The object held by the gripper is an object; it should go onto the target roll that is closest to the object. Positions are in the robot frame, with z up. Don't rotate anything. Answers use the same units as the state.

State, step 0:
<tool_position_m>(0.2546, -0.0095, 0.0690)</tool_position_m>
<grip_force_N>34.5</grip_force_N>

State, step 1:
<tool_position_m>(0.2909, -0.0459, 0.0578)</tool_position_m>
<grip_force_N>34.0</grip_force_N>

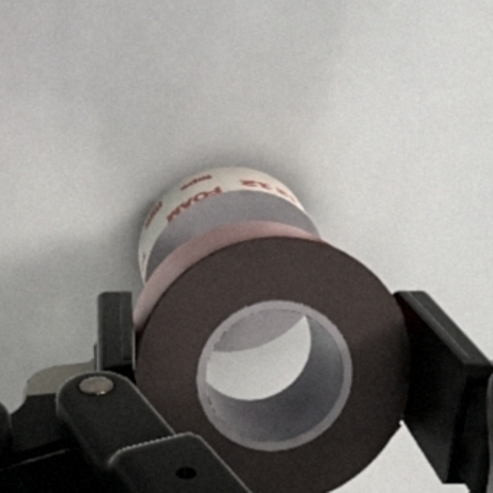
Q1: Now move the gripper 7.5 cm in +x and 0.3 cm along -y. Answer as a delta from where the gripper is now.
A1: (0.0750, -0.0030, 0.0000)
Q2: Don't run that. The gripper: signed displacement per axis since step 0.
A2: (0.0363, -0.0364, -0.0112)
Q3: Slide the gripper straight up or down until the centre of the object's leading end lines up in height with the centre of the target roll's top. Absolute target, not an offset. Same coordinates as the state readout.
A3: (0.2909, -0.0459, 0.0232)
